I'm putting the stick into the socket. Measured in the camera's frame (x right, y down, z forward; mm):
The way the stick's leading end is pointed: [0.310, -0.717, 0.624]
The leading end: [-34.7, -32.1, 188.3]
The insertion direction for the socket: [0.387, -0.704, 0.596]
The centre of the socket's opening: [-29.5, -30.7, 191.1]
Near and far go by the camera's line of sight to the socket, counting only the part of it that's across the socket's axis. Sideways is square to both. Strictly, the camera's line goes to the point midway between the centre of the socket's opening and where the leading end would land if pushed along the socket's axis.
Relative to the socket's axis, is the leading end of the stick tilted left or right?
left
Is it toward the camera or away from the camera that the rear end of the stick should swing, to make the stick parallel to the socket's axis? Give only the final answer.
away
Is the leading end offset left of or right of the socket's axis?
left
